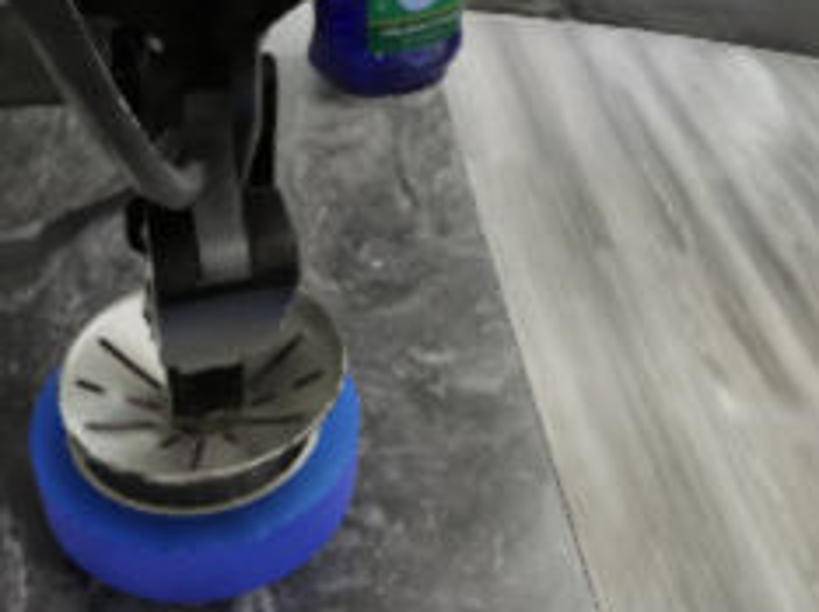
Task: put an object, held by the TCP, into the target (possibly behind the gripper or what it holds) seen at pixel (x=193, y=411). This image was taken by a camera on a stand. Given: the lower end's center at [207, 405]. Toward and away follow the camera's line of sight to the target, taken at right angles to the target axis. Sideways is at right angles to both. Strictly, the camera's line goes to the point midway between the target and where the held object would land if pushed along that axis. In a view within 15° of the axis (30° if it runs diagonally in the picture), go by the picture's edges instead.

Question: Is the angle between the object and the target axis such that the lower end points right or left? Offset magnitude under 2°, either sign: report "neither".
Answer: Right

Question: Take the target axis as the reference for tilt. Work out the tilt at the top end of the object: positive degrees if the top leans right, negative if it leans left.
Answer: -4°

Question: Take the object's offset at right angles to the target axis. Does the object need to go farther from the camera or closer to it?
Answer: Farther from the camera, by 7 mm.

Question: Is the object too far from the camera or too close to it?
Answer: Too close to the camera, by 7 mm.

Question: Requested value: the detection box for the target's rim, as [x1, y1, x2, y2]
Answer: [72, 329, 314, 507]

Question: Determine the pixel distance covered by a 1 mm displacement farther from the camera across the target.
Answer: 2.3

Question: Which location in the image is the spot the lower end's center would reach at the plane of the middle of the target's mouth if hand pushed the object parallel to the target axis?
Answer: [208, 426]
